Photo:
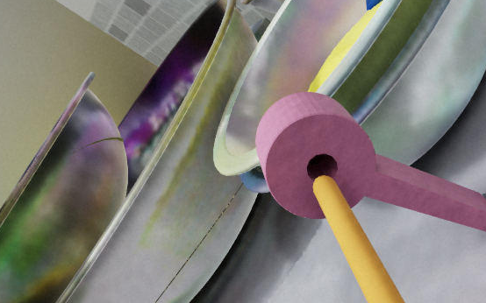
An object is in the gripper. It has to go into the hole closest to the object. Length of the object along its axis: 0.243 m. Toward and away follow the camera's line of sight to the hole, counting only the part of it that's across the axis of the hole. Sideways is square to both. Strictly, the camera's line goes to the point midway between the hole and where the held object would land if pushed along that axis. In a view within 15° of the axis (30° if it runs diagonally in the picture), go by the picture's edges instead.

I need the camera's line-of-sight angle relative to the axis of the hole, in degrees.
23 deg
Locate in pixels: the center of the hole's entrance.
(322, 168)
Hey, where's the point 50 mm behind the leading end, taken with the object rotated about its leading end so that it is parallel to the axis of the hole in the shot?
(370, 272)
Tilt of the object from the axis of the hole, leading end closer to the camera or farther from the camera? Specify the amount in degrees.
closer, 10 deg
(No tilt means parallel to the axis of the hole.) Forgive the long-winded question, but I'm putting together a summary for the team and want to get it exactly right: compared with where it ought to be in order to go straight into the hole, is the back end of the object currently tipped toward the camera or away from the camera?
Away
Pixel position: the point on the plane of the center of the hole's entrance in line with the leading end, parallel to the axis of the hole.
(316, 172)
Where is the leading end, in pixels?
(322, 183)
